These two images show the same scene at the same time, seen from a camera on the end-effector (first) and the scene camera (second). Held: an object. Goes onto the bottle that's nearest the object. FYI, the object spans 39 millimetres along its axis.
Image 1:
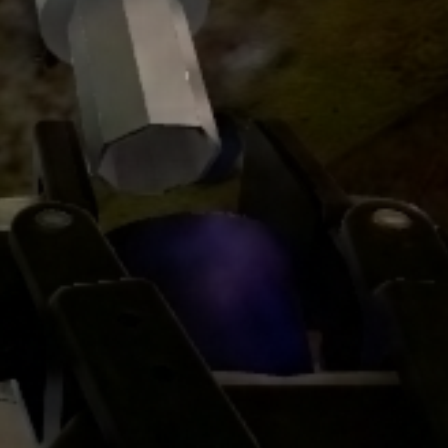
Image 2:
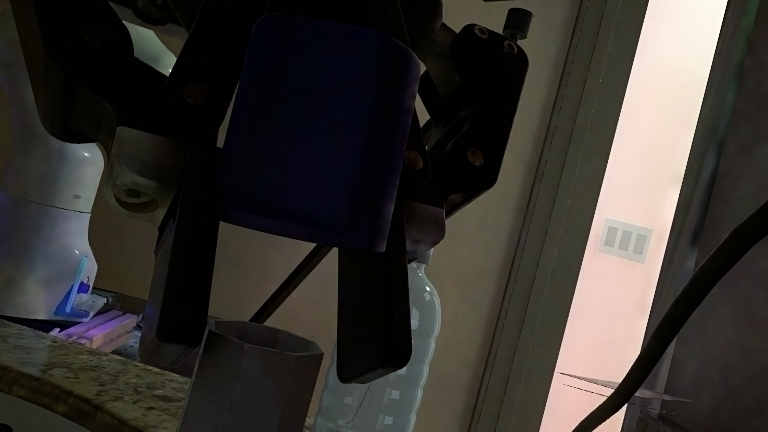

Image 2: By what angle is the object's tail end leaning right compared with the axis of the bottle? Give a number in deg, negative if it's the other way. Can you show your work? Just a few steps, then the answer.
Leading end at x=297, y=233
30 mm back along its center line: x=330, y=85
If it were straight, that would be at x=338, y=89
The difference has a component of 8.7 px left
At about 5.08 px/mm, that's 8.7 / 5.08 = 1.7 mm
Its tail end leans asin(1.7 / 30) = 3° that way, so its leading end points right
So: -3

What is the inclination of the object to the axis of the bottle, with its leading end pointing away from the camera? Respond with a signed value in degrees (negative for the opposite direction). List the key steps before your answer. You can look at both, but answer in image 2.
Leading end at x=297, y=233
30 mm back along its center line: x=330, y=85
If it were straight, that would be at x=338, y=89
The difference has a component of 1.7 px toward the camera
At about 1.24 px/mm, that's 1.7 / 1.24 = 1.4 mm
Its tail end leans asin(1.4 / 30) = 3° that way, so its leading end points away from the camera
So: 3

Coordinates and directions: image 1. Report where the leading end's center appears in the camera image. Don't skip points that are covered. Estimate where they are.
x=180, y=263

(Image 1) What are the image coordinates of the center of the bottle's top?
x=156, y=161

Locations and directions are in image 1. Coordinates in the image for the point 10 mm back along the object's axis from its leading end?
x=188, y=319

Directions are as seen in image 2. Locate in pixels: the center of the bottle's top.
x=266, y=336

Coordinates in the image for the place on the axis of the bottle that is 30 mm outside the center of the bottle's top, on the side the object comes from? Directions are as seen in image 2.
x=308, y=188

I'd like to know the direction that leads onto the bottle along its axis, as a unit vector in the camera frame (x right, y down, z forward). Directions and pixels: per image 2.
[-0.27, 0.96, -0.06]

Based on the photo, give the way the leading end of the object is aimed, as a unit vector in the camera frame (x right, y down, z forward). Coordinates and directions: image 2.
[-0.22, 0.98, 0.00]

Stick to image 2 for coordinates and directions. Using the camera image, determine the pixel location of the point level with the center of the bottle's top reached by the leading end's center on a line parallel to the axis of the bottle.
x=268, y=336

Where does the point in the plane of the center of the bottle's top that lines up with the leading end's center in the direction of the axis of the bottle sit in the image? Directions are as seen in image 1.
x=158, y=161
